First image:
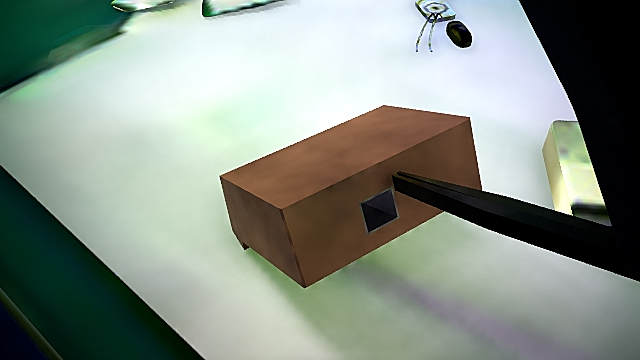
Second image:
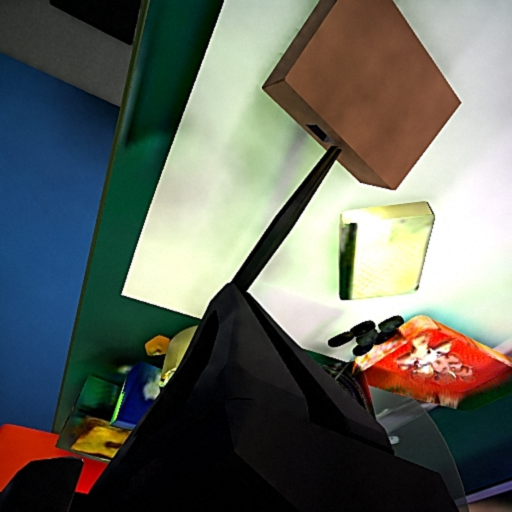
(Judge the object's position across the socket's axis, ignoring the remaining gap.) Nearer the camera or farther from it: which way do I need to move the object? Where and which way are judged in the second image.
Farther from it.
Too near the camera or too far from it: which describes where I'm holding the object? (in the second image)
Too near the camera.
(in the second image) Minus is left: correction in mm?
-9 mm
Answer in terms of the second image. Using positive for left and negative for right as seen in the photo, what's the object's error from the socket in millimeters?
-9 mm
